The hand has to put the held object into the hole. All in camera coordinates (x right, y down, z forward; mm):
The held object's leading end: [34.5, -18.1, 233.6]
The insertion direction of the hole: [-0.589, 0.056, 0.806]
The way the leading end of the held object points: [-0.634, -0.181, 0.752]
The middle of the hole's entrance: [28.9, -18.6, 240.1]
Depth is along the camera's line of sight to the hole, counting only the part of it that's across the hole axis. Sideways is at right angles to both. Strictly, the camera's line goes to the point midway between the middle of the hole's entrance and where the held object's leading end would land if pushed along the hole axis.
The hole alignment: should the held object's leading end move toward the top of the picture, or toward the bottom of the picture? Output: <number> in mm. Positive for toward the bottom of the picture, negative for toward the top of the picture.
-1
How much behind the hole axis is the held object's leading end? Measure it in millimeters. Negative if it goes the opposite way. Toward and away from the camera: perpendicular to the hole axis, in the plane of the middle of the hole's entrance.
1
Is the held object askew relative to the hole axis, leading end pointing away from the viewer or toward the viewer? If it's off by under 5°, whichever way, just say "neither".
neither
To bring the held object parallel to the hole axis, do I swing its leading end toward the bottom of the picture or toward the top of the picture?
Down
